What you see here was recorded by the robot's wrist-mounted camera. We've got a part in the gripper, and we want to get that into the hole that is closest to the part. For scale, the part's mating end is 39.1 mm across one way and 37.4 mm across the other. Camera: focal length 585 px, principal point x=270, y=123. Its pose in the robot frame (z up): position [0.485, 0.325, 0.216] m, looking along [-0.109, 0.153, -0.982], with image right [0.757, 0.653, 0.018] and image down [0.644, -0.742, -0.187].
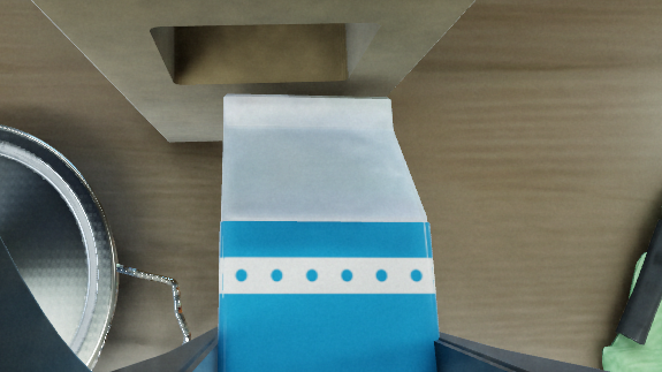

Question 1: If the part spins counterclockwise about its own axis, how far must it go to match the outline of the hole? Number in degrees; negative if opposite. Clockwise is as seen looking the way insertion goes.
2.6

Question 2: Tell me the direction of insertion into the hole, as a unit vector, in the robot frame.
[-0.68, 0.74, 0.00]

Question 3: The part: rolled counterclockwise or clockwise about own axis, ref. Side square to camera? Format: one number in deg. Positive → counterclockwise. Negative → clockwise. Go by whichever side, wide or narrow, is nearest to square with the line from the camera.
-7.6

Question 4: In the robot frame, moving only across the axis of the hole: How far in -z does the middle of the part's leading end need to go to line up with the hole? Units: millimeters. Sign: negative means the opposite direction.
-16.7

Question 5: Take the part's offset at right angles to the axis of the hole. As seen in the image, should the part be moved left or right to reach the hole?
Left

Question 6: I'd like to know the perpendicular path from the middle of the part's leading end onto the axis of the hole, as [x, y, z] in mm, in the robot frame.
[-7.5, -6.9, 16.7]

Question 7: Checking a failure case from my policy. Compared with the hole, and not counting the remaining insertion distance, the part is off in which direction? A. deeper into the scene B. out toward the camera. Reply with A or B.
A

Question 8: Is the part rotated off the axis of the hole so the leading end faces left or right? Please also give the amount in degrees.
Right, 0.9°

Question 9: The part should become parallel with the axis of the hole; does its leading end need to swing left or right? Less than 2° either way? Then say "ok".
ok

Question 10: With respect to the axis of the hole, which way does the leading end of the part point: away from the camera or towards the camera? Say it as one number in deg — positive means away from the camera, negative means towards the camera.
4.6

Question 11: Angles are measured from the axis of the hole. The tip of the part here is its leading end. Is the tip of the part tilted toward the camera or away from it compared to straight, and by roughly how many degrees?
Away from the camera, 4.6°

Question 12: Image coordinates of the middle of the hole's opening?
x=262, y=58

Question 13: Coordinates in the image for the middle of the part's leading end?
x=307, y=95

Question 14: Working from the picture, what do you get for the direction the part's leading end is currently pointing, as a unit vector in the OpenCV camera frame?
[-0.01, -0.96, 0.26]

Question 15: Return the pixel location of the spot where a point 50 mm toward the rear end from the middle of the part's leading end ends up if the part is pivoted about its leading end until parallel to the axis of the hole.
x=317, y=325

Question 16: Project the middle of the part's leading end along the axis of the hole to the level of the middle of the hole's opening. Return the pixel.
x=306, y=79
